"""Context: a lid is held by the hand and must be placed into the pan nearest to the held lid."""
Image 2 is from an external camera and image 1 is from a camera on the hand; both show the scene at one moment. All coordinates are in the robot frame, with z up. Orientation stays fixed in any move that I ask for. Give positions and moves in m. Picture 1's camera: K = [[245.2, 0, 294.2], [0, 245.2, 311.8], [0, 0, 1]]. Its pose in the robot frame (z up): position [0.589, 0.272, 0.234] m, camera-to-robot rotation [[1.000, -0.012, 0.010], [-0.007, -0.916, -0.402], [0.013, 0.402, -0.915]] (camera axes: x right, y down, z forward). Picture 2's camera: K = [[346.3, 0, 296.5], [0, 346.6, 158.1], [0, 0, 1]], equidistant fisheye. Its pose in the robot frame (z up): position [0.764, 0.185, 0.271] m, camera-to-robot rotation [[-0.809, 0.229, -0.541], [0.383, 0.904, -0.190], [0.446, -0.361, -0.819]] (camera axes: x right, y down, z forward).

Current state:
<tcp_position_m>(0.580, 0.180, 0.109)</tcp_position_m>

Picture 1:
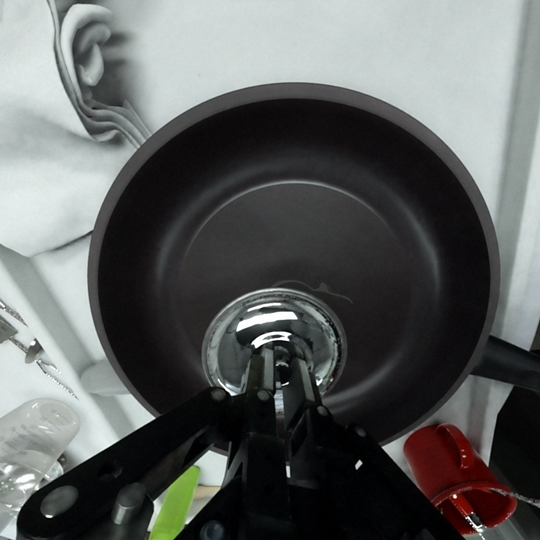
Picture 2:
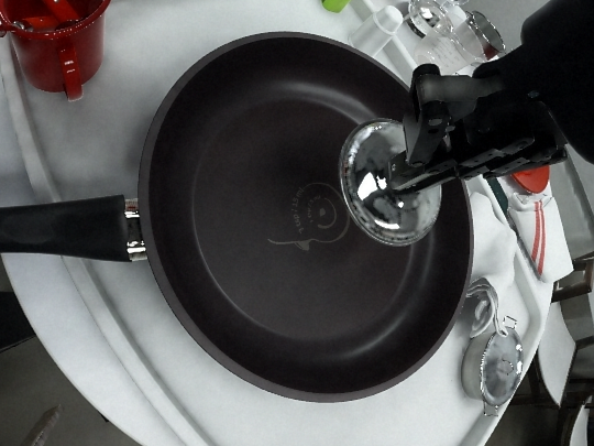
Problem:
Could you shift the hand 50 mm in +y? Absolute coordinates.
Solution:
(0.580, 0.230, 0.109)
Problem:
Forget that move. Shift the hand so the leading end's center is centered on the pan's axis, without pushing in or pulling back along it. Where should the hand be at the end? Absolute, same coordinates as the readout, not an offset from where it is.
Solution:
(0.594, 0.177, 0.109)
